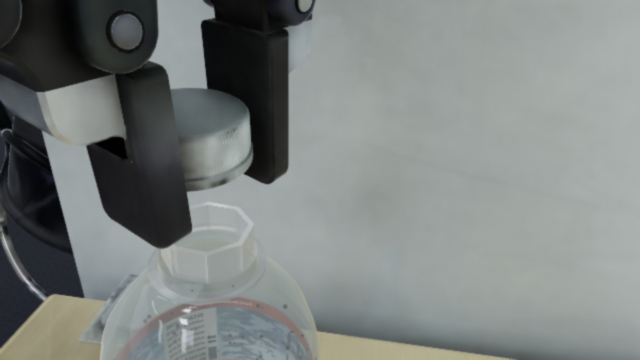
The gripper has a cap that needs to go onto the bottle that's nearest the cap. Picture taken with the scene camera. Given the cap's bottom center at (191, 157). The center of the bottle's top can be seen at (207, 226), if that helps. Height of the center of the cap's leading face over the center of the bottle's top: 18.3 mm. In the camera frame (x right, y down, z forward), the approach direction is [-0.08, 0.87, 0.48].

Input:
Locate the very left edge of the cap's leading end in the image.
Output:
(126, 161)

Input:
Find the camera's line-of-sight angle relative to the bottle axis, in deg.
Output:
55

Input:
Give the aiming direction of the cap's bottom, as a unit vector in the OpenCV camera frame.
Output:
[-0.07, 0.83, 0.56]

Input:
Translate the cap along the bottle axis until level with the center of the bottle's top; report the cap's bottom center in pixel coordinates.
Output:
(196, 220)

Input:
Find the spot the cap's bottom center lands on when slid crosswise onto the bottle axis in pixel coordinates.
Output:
(203, 162)

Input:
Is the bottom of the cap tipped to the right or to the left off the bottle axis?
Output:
Right

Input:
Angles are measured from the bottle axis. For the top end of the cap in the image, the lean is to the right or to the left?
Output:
left

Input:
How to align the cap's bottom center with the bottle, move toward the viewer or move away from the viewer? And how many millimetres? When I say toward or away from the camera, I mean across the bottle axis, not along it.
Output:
3 mm toward

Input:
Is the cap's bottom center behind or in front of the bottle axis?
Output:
Behind

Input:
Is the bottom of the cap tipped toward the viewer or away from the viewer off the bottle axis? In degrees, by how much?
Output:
5° away

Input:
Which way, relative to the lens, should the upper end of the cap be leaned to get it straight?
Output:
Away from the lens
